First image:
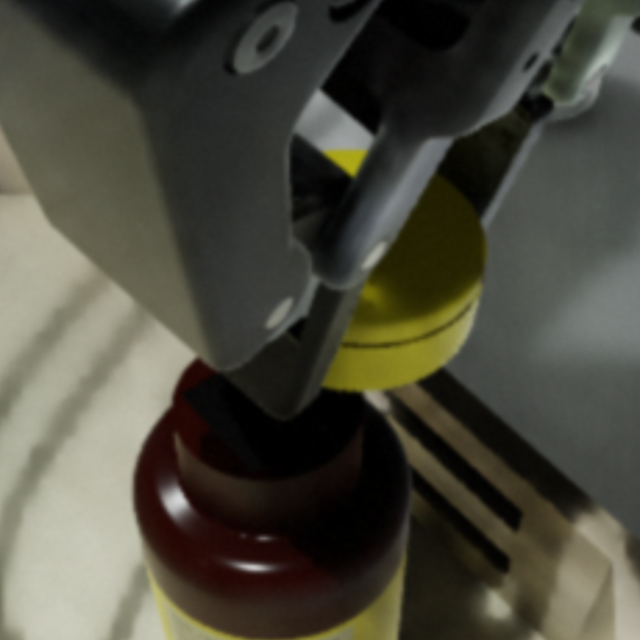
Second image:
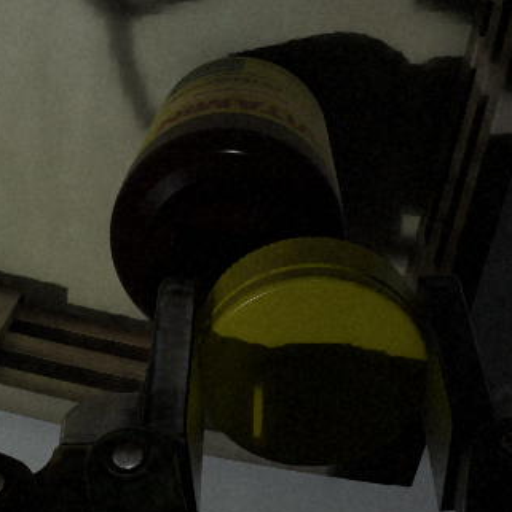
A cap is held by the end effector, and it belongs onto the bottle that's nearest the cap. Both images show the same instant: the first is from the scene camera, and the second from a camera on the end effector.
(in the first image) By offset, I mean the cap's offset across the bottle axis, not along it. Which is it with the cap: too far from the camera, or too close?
Too far from the camera, 10 mm.

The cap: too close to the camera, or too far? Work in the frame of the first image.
Too far

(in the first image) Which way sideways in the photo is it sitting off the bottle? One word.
right

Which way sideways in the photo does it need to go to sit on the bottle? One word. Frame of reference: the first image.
left

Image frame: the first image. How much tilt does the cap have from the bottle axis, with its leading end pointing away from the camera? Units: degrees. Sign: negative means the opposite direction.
3

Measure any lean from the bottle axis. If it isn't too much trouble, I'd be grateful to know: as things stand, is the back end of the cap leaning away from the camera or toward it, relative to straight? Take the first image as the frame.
Toward

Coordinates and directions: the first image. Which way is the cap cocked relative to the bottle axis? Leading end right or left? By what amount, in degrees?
Left, 4°

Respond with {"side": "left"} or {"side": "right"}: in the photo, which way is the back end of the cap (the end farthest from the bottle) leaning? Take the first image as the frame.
{"side": "right"}
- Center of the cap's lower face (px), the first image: (351, 293)
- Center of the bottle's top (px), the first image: (267, 401)
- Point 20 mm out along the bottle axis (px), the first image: (264, 314)
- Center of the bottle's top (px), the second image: (222, 283)
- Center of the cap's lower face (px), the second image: (310, 335)
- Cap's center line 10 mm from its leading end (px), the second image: (312, 365)
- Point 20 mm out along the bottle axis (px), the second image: (216, 329)
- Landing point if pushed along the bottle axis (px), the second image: (307, 301)
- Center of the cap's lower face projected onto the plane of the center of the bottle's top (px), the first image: (348, 356)

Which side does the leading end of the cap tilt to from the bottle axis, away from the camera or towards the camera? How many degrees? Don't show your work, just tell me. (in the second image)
Towards, 5°

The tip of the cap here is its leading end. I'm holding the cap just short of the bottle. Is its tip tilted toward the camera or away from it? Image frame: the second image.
Toward the camera.
